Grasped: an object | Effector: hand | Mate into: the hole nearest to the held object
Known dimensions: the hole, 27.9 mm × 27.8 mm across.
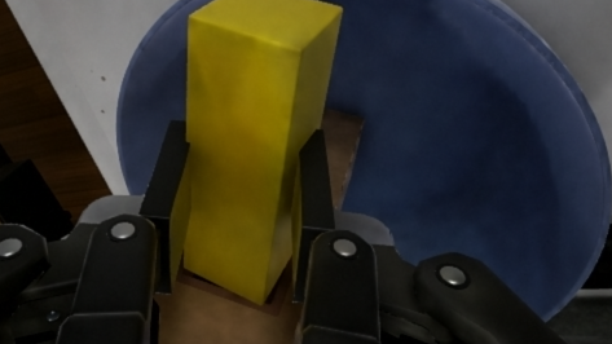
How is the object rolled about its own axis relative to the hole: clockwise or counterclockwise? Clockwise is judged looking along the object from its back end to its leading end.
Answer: clockwise

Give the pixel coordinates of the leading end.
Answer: x=242, y=256

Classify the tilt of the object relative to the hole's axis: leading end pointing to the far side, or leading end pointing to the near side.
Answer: far side

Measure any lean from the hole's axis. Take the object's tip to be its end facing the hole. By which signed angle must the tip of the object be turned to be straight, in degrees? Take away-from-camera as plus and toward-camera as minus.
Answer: -1.7°

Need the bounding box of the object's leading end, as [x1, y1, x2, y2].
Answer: [182, 213, 298, 307]

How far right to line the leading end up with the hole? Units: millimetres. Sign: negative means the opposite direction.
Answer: 0

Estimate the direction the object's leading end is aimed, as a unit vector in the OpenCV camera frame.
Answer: [-0.09, 0.83, 0.55]

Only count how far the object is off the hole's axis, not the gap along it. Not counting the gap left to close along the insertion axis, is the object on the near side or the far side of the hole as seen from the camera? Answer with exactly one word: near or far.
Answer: near

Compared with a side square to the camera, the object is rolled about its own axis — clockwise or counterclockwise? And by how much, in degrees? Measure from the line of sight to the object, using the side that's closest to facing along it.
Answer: clockwise, 22.8°

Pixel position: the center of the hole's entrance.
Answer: x=242, y=254

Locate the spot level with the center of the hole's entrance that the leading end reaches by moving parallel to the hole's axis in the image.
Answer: x=242, y=259

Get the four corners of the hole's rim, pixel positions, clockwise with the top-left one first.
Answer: x=217, y=212, x=297, y=237, x=270, y=305, x=181, y=273

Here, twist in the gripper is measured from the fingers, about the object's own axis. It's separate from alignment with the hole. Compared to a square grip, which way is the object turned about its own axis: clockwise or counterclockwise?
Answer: clockwise
